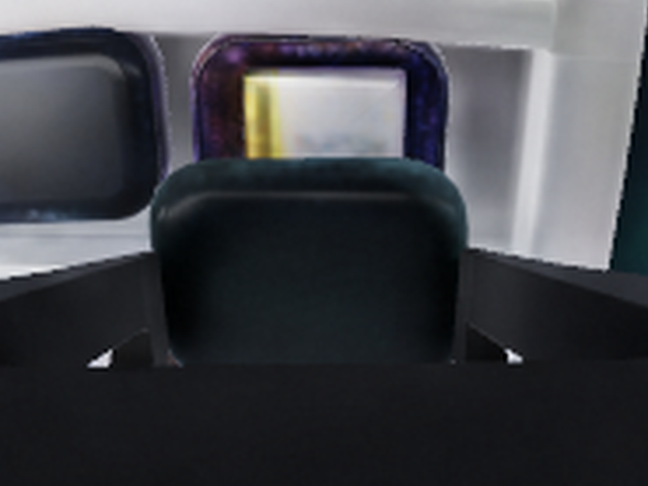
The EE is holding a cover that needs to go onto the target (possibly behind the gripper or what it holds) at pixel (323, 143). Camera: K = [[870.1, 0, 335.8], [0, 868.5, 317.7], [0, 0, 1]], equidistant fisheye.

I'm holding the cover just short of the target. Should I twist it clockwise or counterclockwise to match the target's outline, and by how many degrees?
Clockwise, 2 degrees.

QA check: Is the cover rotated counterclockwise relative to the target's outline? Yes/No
Yes

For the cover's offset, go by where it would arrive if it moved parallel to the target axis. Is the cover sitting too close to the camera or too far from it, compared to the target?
Too far

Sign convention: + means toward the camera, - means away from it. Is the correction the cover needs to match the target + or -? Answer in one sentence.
The correction is +.

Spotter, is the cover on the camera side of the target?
No
